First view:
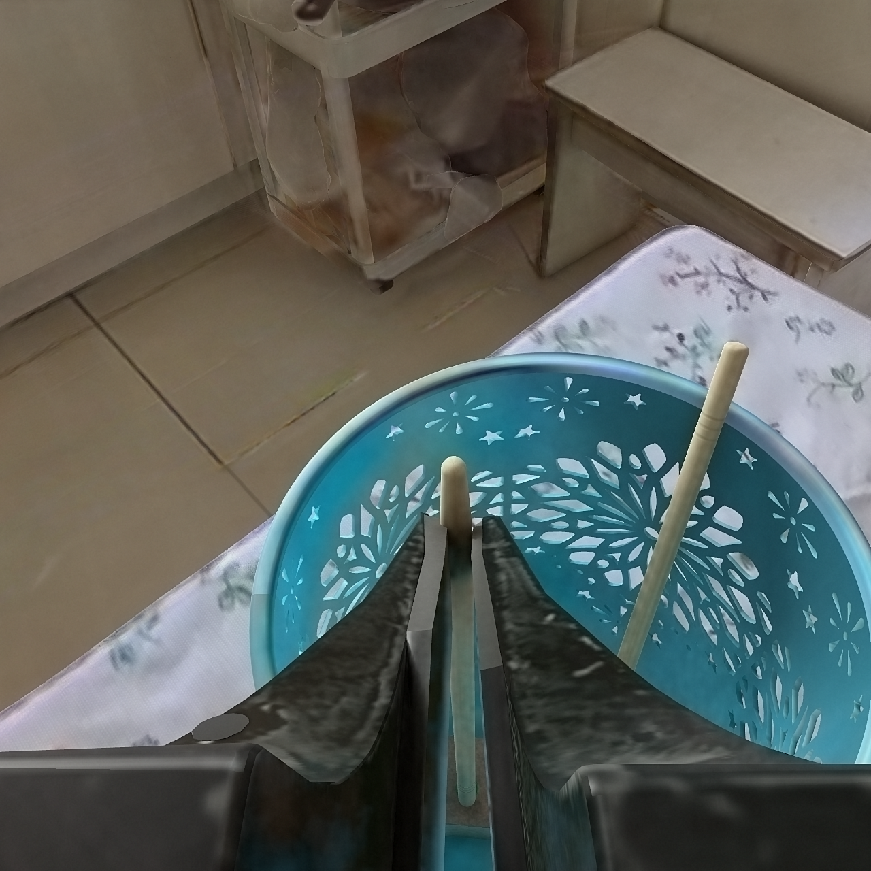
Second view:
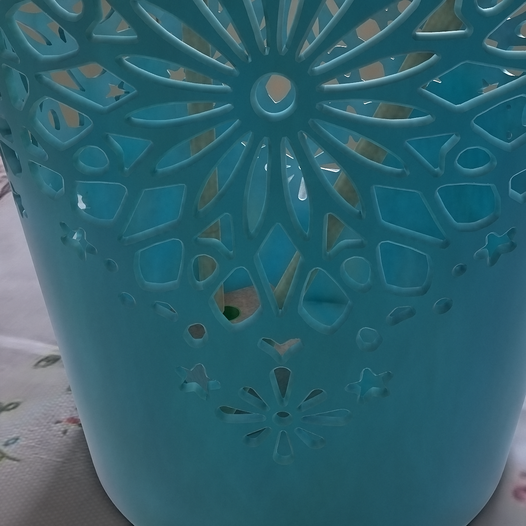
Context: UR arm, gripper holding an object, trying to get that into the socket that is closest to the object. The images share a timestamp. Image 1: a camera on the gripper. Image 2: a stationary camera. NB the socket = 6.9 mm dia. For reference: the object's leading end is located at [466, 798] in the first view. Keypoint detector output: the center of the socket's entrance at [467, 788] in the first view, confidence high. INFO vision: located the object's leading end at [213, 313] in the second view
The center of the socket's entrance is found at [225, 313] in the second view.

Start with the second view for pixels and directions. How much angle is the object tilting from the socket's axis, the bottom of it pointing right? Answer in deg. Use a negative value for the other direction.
0
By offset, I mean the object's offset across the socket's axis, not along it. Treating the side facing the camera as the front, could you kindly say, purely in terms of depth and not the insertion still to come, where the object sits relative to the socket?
In front of it
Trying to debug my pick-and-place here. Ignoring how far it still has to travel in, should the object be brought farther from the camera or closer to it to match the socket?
Farther
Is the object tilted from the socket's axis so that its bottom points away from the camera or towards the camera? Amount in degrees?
1° away
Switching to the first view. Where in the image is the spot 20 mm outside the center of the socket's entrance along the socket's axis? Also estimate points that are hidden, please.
[465, 771]
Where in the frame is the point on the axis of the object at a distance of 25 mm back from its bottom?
[466, 777]
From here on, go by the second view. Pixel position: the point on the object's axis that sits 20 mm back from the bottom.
[209, 241]
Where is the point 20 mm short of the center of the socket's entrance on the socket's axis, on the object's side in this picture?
[221, 242]
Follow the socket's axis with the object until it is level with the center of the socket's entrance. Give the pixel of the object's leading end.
[213, 317]
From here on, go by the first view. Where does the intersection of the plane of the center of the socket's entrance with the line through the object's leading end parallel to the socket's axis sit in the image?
[467, 799]
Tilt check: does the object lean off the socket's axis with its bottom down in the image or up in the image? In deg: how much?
0°
